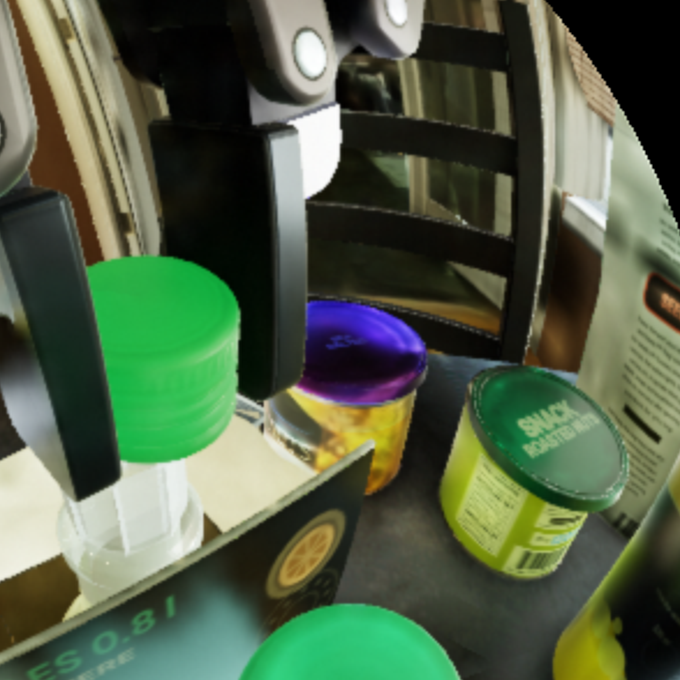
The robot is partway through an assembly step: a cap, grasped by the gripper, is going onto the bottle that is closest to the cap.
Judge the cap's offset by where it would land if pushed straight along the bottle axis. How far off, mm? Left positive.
-6 mm
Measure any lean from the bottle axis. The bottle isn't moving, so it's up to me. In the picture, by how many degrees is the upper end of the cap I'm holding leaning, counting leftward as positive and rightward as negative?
-3.7°
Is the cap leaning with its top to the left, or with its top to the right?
Top to the right
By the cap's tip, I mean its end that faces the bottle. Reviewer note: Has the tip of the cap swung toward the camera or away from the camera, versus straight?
The tip has swung 8.6° away from the camera.
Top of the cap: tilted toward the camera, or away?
Toward
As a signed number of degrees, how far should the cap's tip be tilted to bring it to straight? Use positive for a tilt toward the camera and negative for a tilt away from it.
+8.6°
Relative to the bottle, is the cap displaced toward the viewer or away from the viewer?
Away from the viewer
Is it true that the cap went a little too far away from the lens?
Yes
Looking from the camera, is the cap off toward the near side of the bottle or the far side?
Far side
